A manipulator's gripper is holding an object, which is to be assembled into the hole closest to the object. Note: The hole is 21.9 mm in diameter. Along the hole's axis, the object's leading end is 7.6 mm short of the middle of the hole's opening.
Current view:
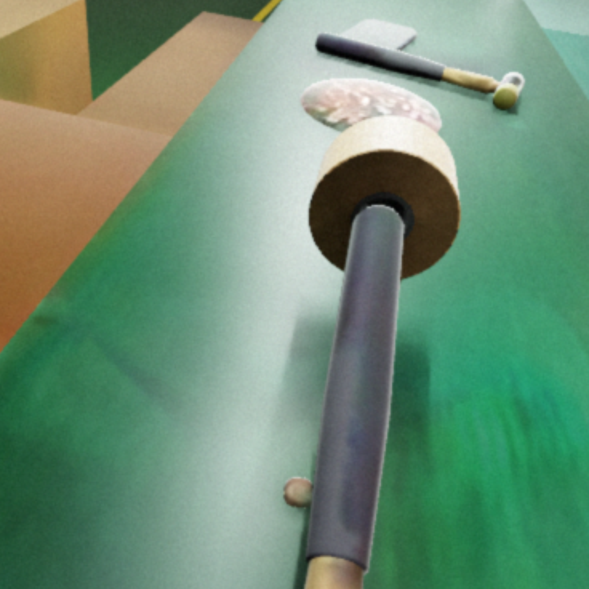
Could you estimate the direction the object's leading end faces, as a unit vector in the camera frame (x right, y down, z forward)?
[0.20, -0.72, 0.66]
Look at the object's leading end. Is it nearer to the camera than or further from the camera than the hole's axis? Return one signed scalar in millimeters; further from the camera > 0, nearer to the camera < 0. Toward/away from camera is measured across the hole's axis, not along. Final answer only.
-3.7
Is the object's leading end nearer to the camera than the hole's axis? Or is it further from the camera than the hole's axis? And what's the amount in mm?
nearer, 3.7 mm
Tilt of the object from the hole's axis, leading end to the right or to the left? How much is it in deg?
right, 1 deg
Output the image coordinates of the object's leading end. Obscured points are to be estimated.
[378, 221]
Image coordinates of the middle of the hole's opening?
[382, 220]
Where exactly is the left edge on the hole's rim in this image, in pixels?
[356, 219]
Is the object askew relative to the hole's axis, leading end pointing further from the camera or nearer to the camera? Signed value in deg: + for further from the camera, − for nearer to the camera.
-8
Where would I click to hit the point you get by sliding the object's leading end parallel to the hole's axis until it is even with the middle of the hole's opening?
[379, 213]
